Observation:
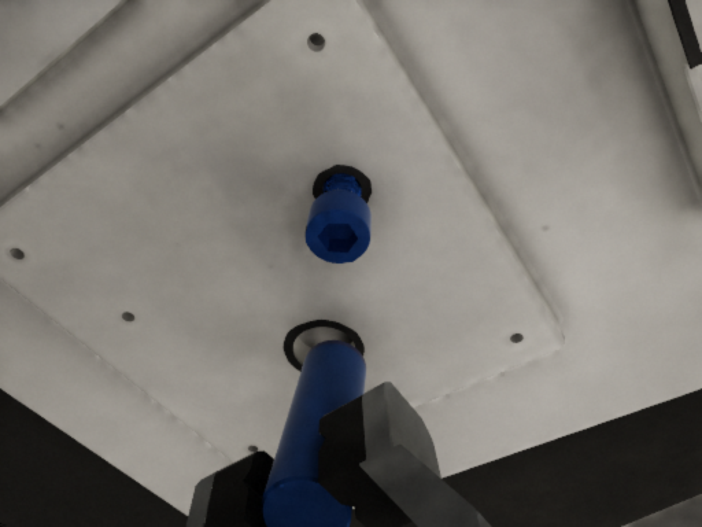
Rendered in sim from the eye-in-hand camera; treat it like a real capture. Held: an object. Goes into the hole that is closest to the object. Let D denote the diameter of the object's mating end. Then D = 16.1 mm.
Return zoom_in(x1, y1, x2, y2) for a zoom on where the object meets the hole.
zoom_in(130, 187, 470, 527)
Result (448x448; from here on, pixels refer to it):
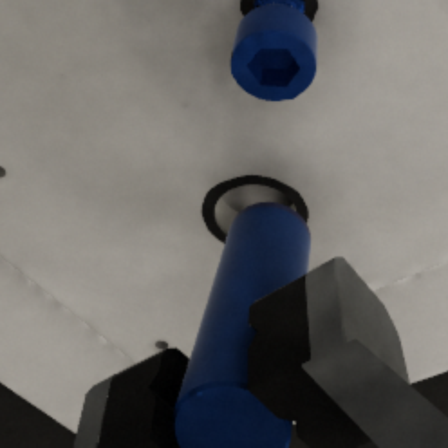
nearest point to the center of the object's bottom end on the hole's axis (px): x=252, y=248
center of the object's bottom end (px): x=269, y=237
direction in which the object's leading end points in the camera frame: [0.08, -0.34, 0.94]
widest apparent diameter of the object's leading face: 83 px
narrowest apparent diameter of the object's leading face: 72 px
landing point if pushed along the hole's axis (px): x=272, y=204
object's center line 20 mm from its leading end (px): x=256, y=297
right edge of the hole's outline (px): x=297, y=218
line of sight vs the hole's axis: 45°

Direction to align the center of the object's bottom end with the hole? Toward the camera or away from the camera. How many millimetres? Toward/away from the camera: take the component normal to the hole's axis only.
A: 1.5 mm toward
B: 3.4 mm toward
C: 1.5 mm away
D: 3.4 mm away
D

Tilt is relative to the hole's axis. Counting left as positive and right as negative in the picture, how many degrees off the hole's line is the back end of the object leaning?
4°

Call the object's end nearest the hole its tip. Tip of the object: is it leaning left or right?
Right.
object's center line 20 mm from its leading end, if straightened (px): x=263, y=322
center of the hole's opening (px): x=255, y=215
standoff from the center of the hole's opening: 9.1 mm

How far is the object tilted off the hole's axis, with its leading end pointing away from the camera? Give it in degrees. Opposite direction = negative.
16
